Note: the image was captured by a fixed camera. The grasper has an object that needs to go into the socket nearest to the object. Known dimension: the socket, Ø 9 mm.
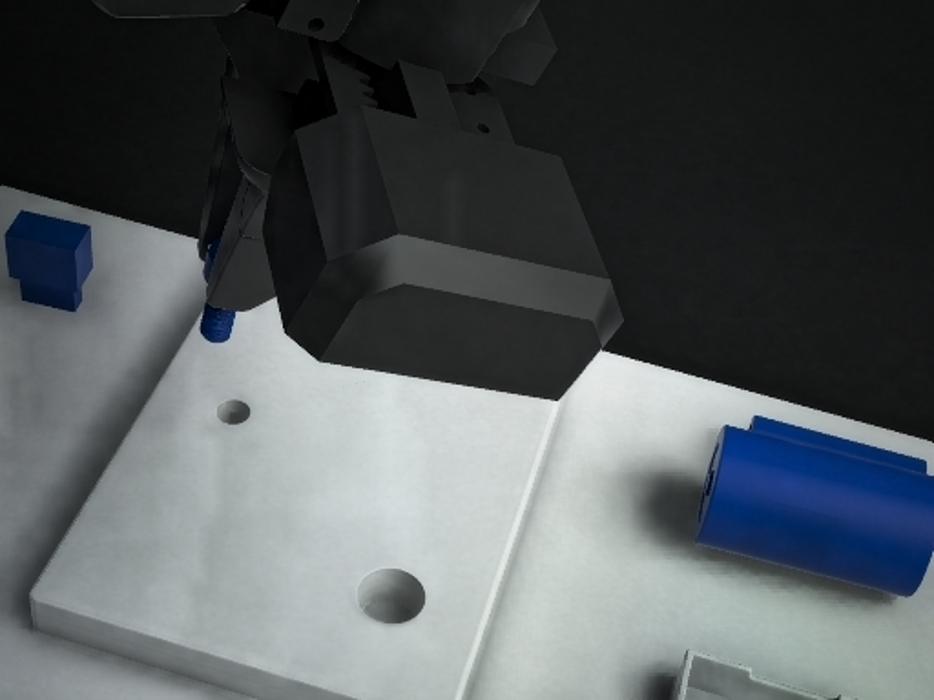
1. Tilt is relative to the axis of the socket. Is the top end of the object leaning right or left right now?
Right

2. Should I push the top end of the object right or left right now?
Left

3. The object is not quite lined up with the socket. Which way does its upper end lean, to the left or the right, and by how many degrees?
To the right, 9°

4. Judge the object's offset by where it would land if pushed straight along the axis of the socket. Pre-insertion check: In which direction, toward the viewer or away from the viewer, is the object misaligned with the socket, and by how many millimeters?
Toward the viewer, 2.2 mm

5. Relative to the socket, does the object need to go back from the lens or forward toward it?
Back from the lens, 2.2 mm.

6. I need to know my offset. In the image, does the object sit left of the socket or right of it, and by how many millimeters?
Left of it, 5.1 mm
